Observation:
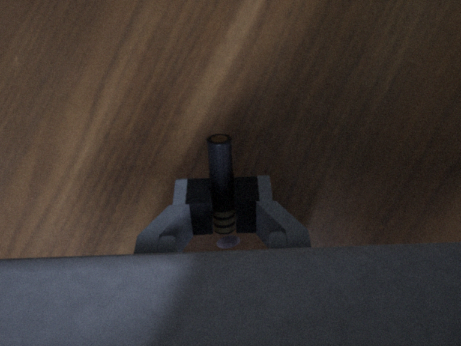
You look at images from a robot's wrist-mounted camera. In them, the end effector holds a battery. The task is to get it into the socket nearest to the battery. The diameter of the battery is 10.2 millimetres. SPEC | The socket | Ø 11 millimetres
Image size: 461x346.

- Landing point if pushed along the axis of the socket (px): (228, 246)
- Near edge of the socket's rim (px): (229, 247)
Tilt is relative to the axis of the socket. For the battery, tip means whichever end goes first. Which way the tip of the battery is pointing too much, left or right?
It points too much to the left.
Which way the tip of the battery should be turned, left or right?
It should be turned to the right.
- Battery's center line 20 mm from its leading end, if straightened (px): (216, 189)
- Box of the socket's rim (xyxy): [216, 235, 240, 248]
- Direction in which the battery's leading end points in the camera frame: [0.04, 0.87, 0.50]
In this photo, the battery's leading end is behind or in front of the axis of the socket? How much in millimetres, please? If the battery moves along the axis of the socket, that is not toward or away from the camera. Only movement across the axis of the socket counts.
In front, 4 mm
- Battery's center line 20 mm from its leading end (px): (222, 191)
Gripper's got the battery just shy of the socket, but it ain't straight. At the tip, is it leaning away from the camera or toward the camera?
Away
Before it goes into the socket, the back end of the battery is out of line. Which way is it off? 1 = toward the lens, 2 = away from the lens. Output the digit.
1
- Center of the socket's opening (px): (228, 241)
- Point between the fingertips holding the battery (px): (223, 186)
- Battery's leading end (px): (224, 229)
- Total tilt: 11°
